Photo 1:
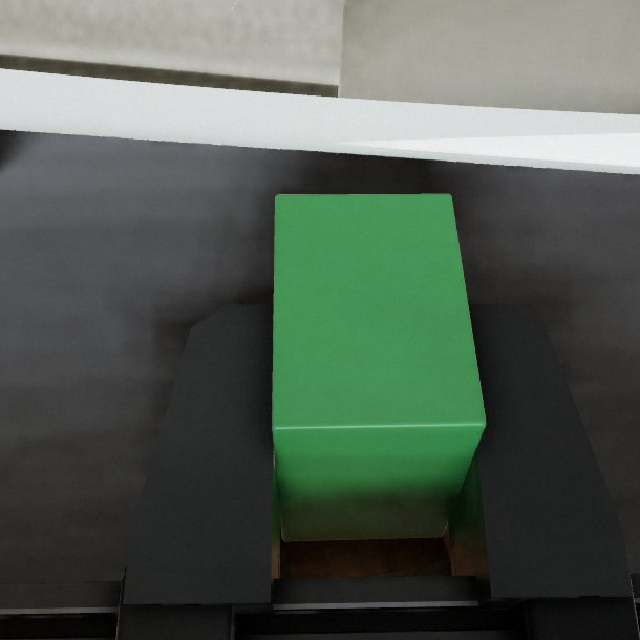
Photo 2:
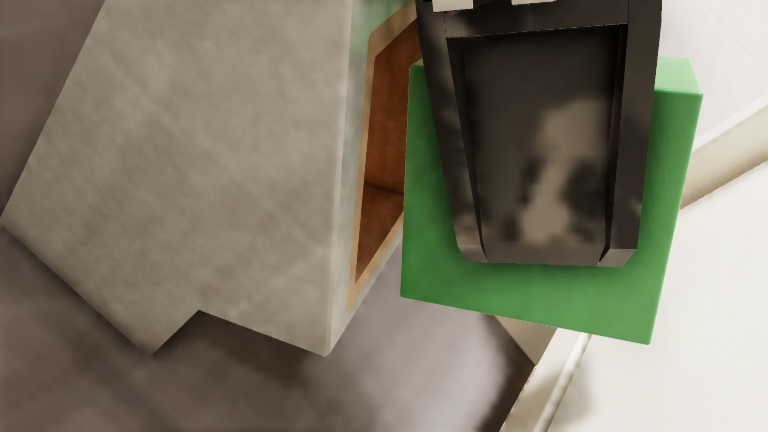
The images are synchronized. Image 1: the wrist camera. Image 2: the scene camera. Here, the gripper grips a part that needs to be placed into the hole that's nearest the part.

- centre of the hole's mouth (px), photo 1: [354, 463]
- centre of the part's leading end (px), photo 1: [357, 433]
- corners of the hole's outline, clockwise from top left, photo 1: [251, 385], [401, 361], [474, 554], [295, 592]
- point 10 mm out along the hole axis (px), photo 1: [358, 430]
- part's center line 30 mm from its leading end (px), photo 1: [367, 335]
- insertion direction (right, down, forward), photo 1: [-0.05, 0.67, 0.74]
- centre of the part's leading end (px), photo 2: [426, 164]
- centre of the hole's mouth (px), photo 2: [397, 141]
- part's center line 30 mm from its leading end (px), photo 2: [612, 189]
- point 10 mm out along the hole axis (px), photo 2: [453, 157]
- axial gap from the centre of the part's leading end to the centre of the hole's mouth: 5.7 mm
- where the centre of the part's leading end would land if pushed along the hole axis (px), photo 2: [394, 155]
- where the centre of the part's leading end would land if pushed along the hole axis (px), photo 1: [355, 452]

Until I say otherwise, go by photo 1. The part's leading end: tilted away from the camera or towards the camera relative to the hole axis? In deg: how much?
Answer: away, 8°

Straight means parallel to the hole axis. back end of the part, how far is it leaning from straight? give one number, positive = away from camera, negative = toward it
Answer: -8°

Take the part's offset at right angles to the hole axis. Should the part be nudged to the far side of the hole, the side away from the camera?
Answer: No

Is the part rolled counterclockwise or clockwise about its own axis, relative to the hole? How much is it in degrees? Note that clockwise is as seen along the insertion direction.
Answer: clockwise, 11°

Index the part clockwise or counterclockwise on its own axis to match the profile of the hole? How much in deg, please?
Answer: counterclockwise, 11°

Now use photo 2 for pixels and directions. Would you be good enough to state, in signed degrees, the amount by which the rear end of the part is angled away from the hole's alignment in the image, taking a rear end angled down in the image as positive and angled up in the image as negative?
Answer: -8°
